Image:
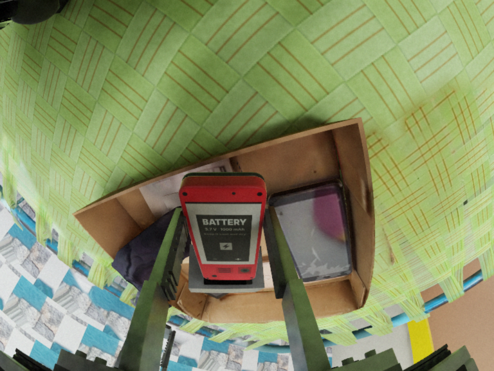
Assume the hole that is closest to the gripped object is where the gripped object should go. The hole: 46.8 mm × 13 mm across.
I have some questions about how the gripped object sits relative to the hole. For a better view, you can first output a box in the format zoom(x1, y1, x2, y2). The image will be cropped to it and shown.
zoom(180, 160, 330, 310)
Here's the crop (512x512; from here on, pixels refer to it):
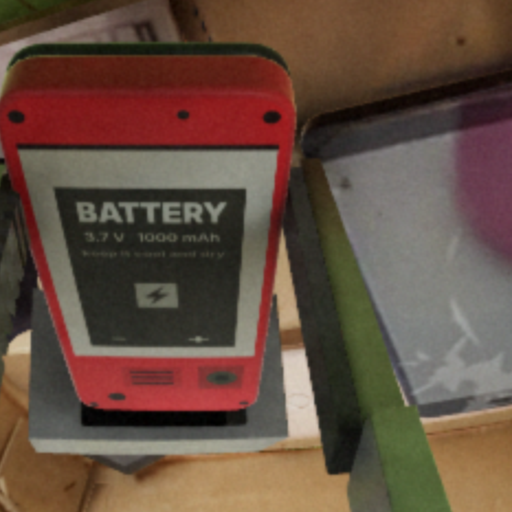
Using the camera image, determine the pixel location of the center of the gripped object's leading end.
(168, 391)
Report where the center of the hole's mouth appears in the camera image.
(164, 404)
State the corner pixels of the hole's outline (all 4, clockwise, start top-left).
(80, 381), (244, 381), (247, 425), (80, 426)
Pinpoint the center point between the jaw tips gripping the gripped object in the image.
(152, 194)
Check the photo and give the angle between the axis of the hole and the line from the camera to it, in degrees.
11°
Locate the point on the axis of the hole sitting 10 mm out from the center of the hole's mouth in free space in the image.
(168, 398)
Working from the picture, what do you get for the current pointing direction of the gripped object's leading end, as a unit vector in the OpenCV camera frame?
[-0.03, 0.75, 0.66]
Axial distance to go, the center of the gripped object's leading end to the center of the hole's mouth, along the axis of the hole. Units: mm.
Can't tell exactly from nearly end-on: probably 9 to 31 mm. A side view would help.
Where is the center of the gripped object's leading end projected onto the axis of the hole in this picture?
(168, 397)
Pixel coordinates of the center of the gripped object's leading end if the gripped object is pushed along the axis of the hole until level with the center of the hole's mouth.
(164, 398)
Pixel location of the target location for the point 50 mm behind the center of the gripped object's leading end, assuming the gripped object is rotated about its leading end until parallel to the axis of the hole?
(195, 347)
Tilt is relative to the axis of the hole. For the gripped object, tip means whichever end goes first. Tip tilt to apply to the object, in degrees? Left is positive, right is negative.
+9°
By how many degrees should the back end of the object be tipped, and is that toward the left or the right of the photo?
9°, toward the right.
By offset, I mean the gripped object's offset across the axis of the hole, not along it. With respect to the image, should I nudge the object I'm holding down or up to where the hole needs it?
down
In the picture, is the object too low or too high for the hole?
It's too high in the picture.
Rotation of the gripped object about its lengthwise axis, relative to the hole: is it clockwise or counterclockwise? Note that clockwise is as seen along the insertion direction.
Clockwise
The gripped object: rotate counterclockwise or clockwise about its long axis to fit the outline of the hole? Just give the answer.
Counterclockwise
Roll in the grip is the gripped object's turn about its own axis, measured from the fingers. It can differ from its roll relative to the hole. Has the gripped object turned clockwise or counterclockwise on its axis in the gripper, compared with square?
Clockwise
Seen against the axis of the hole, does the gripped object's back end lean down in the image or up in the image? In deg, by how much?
Up, 14°
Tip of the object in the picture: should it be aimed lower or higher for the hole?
higher
